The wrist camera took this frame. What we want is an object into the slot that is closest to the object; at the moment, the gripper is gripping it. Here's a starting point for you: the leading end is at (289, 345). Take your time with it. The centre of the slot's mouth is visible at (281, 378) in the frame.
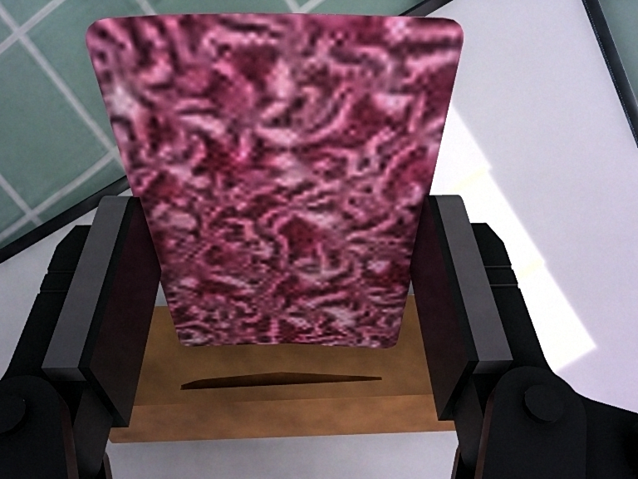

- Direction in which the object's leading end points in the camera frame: [-0.02, 0.71, 0.71]
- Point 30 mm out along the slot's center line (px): (268, 316)
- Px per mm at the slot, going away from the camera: 3.1
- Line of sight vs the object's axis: 33 degrees
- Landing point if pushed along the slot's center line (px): (295, 381)
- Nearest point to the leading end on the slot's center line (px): (273, 342)
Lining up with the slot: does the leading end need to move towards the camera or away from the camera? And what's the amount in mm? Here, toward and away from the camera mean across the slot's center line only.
1.8 mm away
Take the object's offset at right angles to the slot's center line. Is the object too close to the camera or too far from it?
Too close
